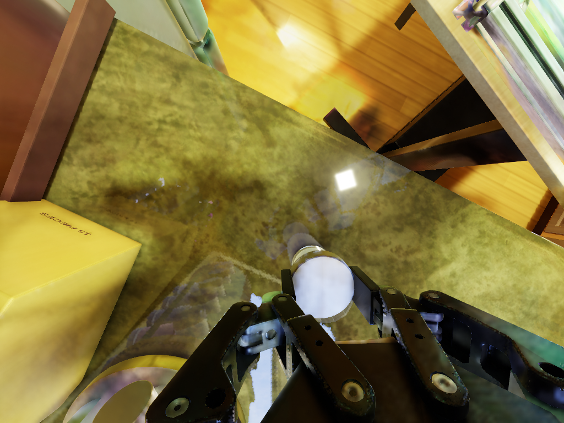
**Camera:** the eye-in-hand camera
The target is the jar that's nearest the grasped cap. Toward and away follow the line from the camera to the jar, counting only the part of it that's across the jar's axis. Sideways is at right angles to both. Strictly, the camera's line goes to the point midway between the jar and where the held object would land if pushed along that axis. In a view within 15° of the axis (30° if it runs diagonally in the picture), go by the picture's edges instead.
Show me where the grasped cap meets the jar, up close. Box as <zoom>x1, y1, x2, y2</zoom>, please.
<zoom>240, 180, 410, 350</zoom>
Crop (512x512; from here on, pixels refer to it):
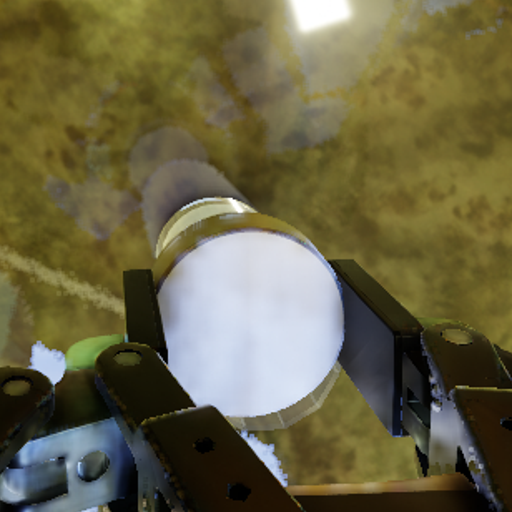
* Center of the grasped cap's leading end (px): (237, 301)
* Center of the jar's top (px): (264, 357)
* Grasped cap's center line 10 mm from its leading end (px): (245, 319)
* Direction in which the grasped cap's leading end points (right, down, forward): [-0.03, -0.09, 1.00]
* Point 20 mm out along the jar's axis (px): (286, 402)
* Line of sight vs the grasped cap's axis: 25°
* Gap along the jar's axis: 3 mm
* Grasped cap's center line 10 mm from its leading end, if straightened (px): (246, 319)
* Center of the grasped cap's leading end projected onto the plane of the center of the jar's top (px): (235, 297)
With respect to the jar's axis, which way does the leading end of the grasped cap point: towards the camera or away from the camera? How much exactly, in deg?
0°
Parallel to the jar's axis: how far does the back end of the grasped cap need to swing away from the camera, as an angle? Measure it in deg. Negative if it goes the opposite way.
0
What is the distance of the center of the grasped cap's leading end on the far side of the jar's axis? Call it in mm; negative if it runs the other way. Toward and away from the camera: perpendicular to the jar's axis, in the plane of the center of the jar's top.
-17
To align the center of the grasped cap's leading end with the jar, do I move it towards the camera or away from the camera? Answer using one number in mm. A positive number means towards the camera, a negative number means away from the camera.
-17
